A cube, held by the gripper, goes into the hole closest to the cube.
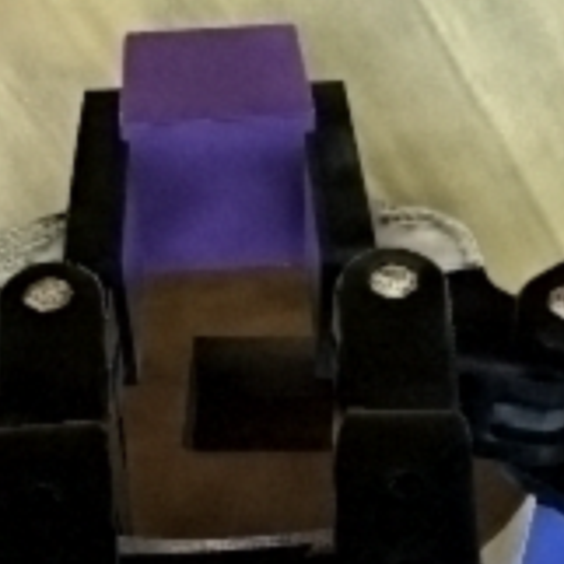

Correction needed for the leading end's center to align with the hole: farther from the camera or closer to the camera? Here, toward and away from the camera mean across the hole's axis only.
Closer
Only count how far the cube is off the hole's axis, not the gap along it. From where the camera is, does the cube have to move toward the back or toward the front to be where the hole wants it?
front
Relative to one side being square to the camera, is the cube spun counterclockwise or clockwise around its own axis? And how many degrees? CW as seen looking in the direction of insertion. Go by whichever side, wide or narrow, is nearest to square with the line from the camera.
0.7° counterclockwise
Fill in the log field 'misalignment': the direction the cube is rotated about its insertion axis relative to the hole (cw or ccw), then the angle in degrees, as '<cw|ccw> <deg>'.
ccw 5.4
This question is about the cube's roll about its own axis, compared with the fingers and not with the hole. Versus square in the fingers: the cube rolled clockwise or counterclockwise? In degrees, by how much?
1.5° counterclockwise
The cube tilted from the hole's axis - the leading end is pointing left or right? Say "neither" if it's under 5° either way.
neither
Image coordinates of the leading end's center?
(221, 215)
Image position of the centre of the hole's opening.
(270, 391)
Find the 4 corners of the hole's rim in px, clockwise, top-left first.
(193, 336), (350, 336), (357, 450), (180, 450)
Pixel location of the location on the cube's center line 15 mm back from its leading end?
(216, 133)
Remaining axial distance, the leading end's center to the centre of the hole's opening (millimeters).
35.8 mm
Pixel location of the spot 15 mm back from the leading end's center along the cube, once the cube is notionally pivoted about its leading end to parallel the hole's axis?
(217, 131)
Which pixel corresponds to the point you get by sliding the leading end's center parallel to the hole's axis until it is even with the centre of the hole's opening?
(228, 384)
